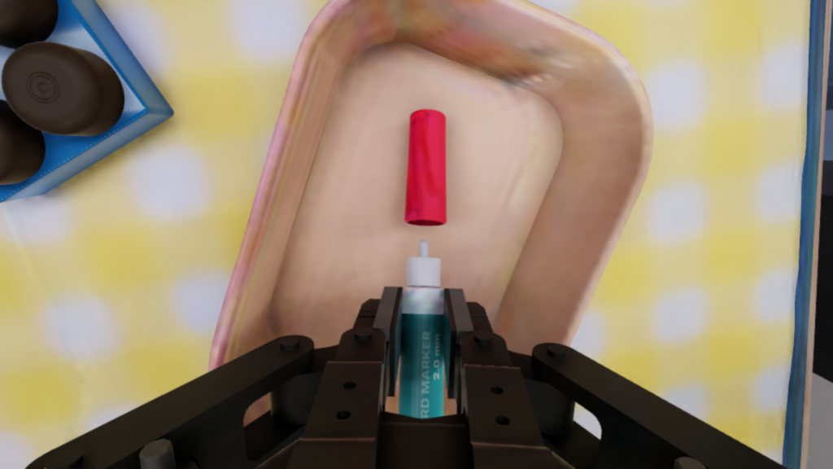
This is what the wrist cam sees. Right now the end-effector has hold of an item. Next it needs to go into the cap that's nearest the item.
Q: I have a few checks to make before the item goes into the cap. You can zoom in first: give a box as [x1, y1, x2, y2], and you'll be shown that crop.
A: [300, 190, 490, 380]
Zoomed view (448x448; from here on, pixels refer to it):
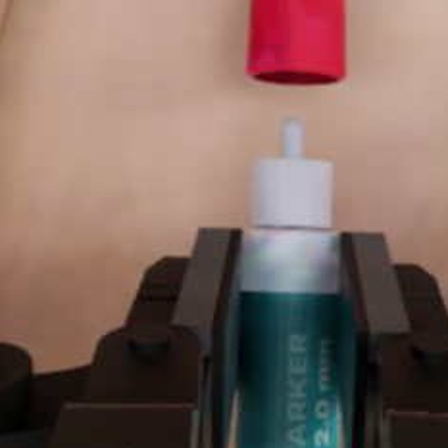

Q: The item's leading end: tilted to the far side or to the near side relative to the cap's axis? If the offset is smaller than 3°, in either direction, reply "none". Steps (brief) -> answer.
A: If it were straight, the item would be seen about 83° from end-on
It's seen about 82° from end-on
Its back end leans 83 - 82 = 1° to the near side, so its leading end points to the far side
So: none
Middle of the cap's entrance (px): (295, 77)
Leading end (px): (293, 117)
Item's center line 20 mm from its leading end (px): (291, 243)
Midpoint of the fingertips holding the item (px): (288, 306)
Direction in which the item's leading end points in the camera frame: [0.02, -0.99, 0.15]
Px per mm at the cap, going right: 6.2

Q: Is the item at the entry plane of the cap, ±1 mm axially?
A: No
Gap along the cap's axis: 6.7 mm
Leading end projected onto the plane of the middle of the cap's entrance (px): (294, 76)
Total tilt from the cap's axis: 1°
